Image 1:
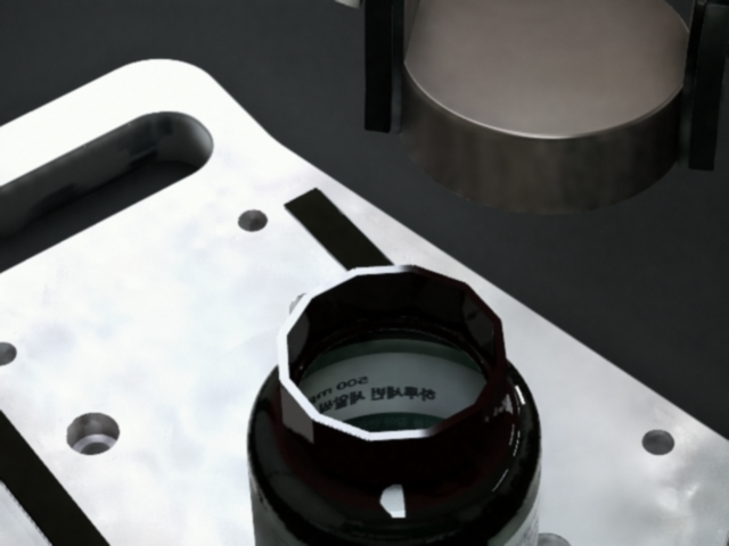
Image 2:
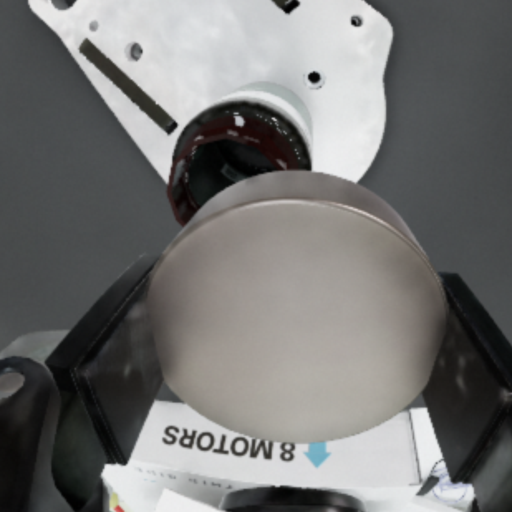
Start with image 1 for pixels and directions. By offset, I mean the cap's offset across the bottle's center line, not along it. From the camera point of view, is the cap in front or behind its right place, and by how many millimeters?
Behind, 1.9 mm
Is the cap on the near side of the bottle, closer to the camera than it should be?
No
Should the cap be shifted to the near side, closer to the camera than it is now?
Yes
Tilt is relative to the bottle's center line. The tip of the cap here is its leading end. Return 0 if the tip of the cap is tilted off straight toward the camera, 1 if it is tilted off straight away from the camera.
0
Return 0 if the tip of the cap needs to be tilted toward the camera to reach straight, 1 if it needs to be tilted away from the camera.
1
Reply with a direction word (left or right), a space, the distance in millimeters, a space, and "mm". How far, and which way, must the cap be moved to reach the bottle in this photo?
left 29.4 mm
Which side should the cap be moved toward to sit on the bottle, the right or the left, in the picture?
left
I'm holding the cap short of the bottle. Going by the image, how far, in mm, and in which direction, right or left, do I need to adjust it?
29.4 mm, left
